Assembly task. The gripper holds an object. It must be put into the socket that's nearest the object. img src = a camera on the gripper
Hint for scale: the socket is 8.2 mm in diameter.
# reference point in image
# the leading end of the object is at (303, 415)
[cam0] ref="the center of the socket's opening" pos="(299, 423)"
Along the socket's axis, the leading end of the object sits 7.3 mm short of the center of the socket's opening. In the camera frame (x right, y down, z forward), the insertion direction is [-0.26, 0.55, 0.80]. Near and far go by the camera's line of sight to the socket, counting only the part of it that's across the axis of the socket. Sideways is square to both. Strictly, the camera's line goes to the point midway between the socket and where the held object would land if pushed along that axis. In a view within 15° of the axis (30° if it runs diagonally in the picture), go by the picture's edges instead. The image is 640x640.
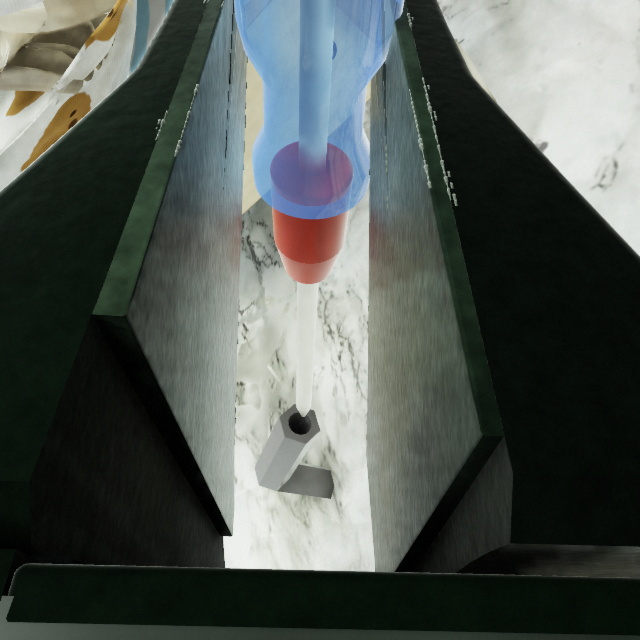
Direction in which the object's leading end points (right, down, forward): [-0.04, 0.52, 0.85]
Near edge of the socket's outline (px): (294, 433)
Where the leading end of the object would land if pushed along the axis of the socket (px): (298, 424)
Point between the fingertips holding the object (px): (318, 70)
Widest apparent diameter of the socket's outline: 24 px
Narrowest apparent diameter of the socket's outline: 21 px
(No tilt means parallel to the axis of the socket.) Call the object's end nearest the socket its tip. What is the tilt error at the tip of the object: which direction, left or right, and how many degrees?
Right, 10°
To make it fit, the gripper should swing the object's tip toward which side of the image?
Left
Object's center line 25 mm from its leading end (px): (304, 382)
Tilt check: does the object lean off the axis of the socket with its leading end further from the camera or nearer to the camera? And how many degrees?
Further, 8 deg
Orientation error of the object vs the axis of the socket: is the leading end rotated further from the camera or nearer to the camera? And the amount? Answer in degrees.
Further, 8 deg
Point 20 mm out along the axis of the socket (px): (314, 397)
